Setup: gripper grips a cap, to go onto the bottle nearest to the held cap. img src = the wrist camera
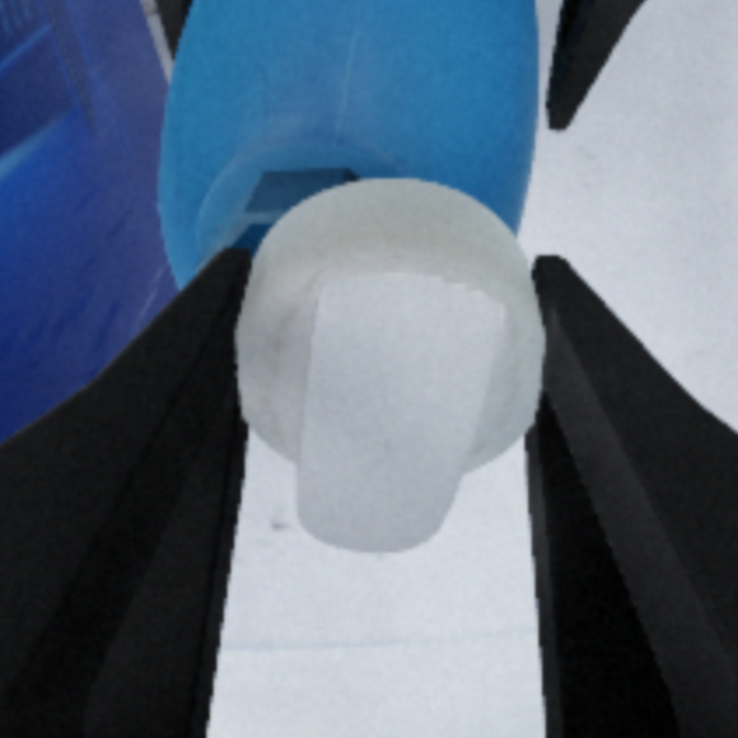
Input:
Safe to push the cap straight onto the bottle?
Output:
Not yet. Tilt the cap's tail end 5° to the left and 3° nearer to the camera, pivoting on its leading end. Move the cap 9 mm to the left and 5 mm further from the camera. Then push it straight on.
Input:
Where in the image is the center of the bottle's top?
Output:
(305, 304)
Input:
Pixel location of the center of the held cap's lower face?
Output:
(390, 299)
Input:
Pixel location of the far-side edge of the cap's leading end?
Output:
(362, 400)
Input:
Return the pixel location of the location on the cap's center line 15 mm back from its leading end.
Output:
(388, 388)
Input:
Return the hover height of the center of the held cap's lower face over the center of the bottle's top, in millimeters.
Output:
2 mm
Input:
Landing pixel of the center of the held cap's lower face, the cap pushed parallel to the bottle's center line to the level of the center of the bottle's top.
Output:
(391, 287)
